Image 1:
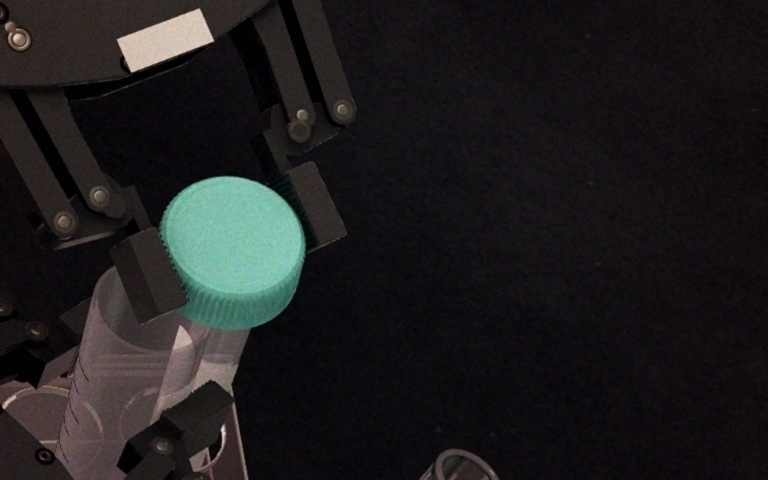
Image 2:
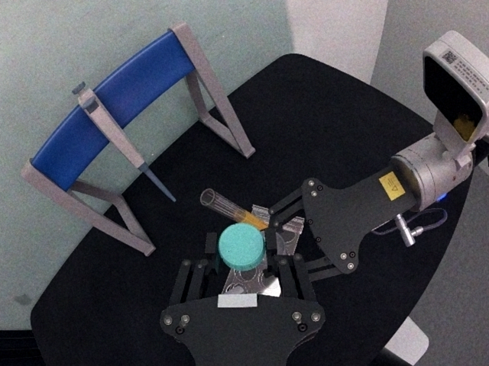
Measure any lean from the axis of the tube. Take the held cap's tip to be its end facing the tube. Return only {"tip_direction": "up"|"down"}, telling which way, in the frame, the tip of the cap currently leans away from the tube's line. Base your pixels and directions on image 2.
{"tip_direction": "down"}
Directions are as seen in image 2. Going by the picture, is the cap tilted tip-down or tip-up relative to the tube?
tip-down
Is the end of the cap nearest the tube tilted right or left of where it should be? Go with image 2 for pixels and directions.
left
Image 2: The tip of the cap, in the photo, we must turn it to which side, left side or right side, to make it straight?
right
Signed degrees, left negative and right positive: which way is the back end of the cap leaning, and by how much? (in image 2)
+6°
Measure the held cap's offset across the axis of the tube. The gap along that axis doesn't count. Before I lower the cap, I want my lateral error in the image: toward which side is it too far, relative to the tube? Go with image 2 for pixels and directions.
The left.
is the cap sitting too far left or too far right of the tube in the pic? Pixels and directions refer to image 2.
too far left
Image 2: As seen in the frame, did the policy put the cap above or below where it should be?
Below
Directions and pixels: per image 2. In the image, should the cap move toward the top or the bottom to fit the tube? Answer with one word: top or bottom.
top
